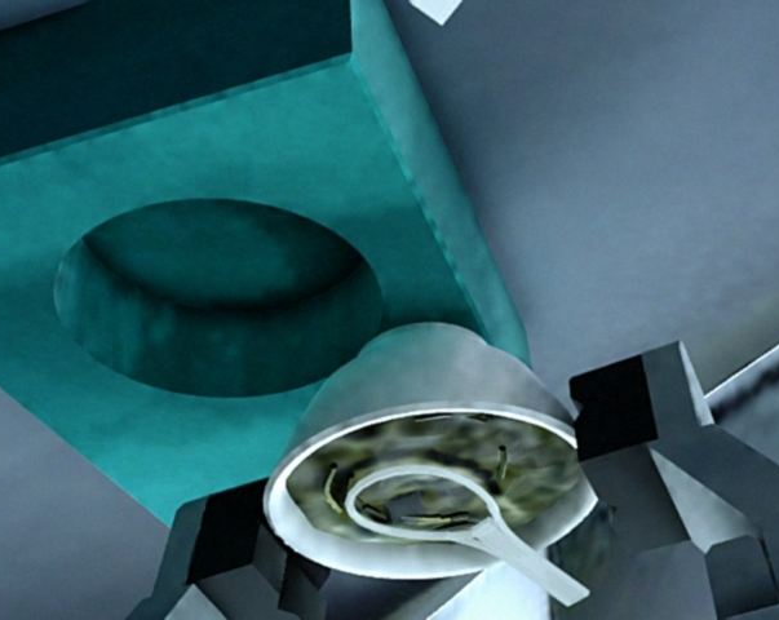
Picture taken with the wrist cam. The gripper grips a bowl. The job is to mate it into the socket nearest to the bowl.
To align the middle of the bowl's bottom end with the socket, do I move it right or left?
Left

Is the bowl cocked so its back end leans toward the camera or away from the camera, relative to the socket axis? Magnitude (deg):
Toward, 2 degrees

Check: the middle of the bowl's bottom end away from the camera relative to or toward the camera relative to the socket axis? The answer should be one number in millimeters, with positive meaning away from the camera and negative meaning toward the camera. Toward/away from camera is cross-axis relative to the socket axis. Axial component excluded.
+7.6

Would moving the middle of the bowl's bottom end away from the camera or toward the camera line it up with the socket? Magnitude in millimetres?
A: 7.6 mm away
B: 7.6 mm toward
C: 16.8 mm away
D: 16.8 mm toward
B

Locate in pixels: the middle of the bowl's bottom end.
[424, 366]

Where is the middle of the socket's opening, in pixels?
[223, 309]

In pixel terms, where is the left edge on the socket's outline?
[56, 311]

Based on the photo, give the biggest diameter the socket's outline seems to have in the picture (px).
330 px

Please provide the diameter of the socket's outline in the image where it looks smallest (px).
198 px

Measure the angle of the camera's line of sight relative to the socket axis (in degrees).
52 degrees

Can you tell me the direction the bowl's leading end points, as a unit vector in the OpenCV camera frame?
[-0.11, -0.76, 0.64]

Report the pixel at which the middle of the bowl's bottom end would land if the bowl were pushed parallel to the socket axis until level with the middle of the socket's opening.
[422, 340]

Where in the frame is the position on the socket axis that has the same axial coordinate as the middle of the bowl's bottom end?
[221, 336]

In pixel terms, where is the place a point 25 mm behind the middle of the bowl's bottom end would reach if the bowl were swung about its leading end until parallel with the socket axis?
[437, 529]
